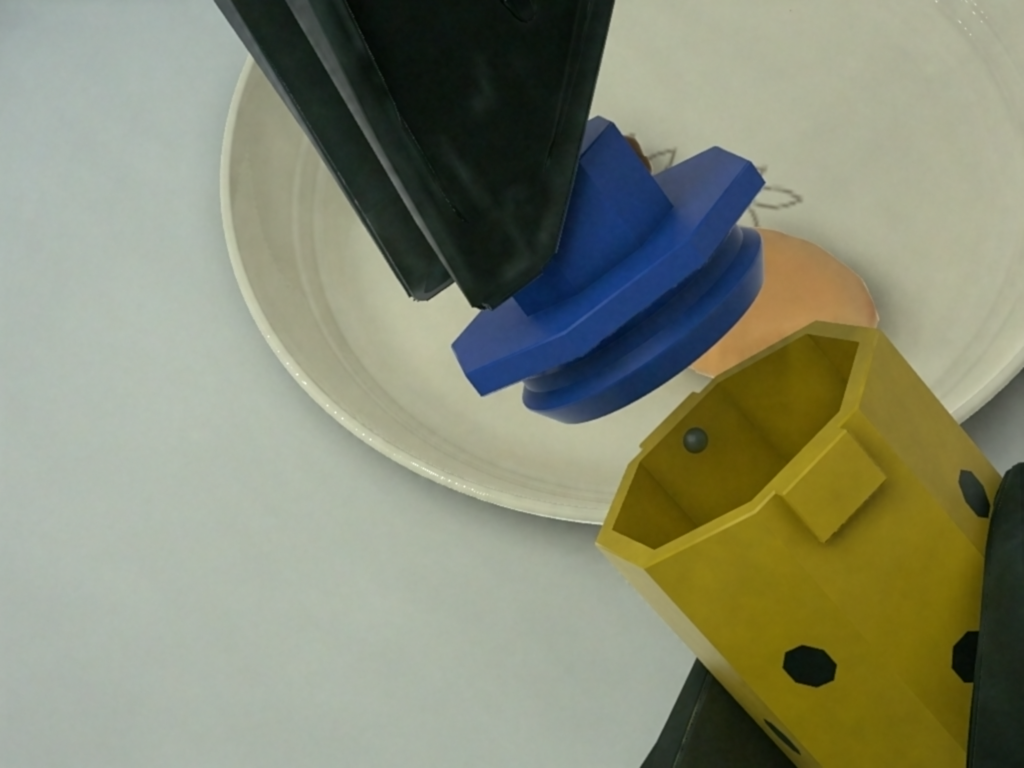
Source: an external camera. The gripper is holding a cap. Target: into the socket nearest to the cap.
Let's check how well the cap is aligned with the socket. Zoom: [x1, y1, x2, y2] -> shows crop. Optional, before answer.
[514, 50, 1024, 560]
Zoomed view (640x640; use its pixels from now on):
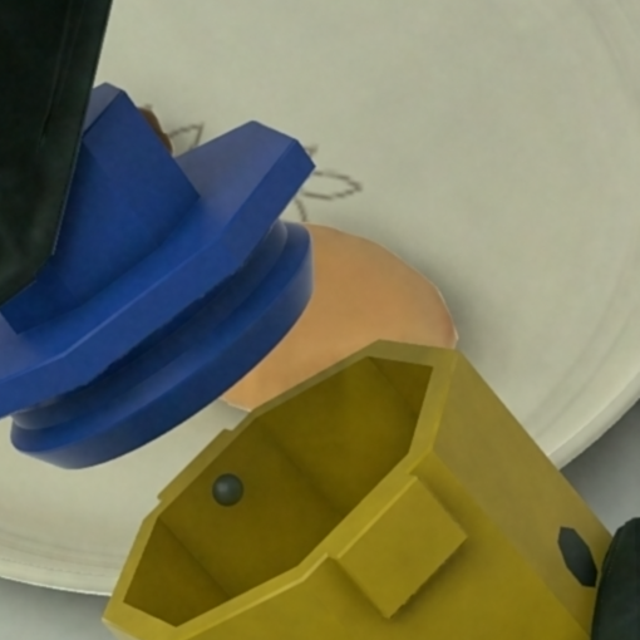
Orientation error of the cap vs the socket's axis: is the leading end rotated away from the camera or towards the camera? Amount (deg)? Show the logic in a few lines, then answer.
If it were straight, the cap would be seen about 72° from end-on
It's seen about 74° from end-on
Its rear end leans 74 - 72 = 2° away from the camera, so its leading end points towards the camera
=> Towards, 2 degrees
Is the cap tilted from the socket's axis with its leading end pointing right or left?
Left
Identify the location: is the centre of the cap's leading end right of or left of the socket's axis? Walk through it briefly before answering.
Leading end at (181, 367), socket at (274, 487)
Gap along the axis ≈ 17.6 mm
Pushed straight in, it lands at (281, 483)
Its miss has a component of 7.7 px right
Scale that way ≈ 9.13 px/mm
Offset = 7.7 / 9.13 = 0.8 mm
=> Right
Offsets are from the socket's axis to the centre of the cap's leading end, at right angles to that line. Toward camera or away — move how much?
0.7 mm away from the camera.
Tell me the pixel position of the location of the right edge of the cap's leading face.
(315, 267)
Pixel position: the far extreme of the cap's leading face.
(152, 334)
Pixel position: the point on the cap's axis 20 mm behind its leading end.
(73, 221)
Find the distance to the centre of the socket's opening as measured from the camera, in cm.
27.9 cm
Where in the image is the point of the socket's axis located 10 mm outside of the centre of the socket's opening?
(217, 422)
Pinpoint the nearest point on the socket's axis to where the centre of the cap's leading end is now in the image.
(173, 371)
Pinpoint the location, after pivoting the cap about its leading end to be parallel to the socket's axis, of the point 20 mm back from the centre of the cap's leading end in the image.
(62, 231)
